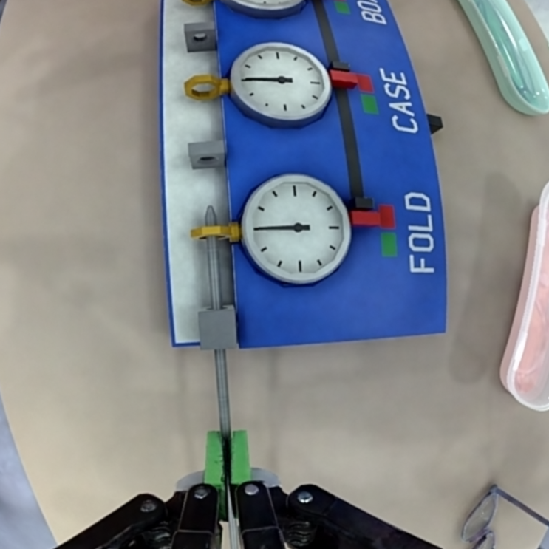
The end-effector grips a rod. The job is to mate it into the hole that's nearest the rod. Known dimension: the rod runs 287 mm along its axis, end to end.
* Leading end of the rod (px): (209, 205)
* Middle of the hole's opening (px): (207, 160)
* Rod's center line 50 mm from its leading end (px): (218, 323)
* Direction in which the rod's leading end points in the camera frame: [-0.07, -0.99, -0.16]
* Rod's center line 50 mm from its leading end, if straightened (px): (216, 323)
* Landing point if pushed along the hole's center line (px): (207, 158)
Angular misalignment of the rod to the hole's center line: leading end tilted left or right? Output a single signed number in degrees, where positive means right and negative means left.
-1
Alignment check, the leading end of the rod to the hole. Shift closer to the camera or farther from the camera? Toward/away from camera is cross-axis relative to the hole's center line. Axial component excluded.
Farther
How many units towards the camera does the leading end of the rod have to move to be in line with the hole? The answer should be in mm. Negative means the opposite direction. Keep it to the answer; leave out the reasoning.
-3
